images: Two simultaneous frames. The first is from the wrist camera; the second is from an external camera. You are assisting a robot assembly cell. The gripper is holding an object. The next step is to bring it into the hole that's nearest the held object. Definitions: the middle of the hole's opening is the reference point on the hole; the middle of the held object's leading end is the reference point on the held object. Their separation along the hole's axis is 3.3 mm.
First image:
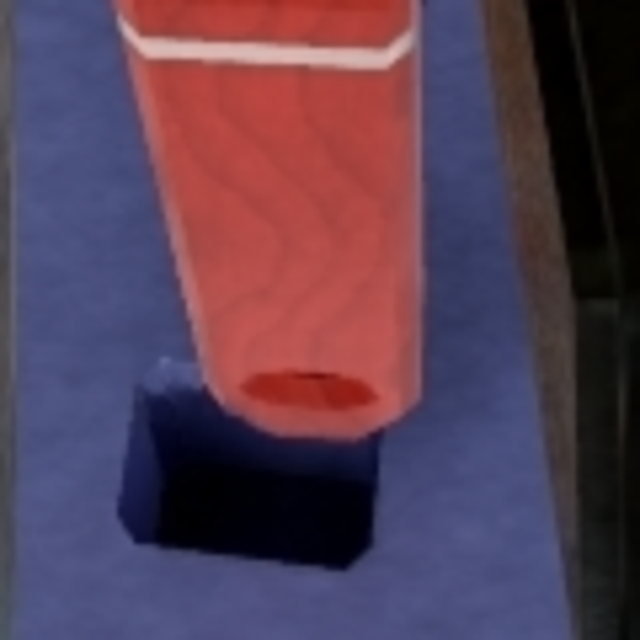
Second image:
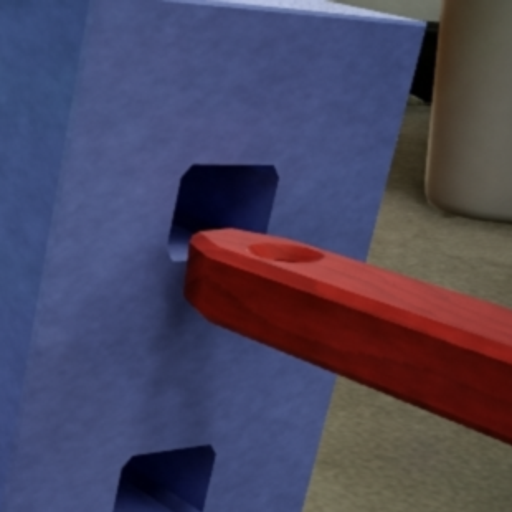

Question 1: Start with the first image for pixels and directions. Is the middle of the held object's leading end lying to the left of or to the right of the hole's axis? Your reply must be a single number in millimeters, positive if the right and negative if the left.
7.1
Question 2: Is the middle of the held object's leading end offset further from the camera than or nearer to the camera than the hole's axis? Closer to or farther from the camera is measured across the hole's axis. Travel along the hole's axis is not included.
Further
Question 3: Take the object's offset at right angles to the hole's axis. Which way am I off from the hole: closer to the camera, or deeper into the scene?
Deeper into the scene.
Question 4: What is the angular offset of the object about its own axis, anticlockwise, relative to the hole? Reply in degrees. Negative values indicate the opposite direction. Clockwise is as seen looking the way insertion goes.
3
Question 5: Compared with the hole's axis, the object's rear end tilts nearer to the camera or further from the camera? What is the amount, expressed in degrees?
Nearer, 4°
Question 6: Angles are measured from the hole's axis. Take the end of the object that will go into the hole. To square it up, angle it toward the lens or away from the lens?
Toward the lens
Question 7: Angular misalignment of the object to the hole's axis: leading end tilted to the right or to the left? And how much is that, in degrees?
0°
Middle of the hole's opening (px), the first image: x=251, y=462
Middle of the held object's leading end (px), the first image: x=319, y=371
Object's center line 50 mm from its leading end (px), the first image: x=297, y=191
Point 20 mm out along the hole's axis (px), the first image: x=236, y=386
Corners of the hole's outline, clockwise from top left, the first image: x=140, y=356, x=387, y=386, x=368, y=573, x=112, y=540
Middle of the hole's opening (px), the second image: x=223, y=212
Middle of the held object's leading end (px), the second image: x=204, y=263
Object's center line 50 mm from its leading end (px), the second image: x=458, y=355
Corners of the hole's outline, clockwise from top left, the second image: x=183, y=164, x=282, y=165, x=260, y=257, x=163, y=261
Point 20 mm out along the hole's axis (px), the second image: x=313, y=249
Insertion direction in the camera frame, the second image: [-0.54, -0.36, 0.76]
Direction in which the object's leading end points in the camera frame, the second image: [-0.53, -0.30, 0.79]
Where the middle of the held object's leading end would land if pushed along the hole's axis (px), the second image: x=190, y=257
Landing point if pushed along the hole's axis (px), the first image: x=320, y=383
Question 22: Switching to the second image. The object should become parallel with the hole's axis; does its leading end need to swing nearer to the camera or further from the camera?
Nearer
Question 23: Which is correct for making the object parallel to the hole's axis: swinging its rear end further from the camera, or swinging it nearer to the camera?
Further
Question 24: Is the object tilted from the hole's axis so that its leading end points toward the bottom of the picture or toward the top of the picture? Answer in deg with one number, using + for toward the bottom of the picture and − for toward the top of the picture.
3
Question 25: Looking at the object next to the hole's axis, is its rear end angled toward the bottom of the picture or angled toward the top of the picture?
Up
